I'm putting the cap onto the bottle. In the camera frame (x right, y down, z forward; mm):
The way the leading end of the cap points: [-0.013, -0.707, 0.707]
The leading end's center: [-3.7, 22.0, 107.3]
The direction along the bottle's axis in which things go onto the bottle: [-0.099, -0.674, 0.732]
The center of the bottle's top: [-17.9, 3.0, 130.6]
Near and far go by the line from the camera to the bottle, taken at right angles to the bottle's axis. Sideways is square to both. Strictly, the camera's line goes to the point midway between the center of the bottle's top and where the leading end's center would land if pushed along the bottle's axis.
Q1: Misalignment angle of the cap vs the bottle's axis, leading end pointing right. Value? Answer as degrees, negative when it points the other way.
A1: 5
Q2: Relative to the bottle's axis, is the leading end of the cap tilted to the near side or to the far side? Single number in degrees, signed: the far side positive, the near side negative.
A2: -3
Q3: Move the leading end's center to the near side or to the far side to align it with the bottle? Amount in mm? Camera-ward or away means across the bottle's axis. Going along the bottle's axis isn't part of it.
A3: 2.1 mm to the far side
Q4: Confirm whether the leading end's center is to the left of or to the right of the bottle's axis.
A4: Right
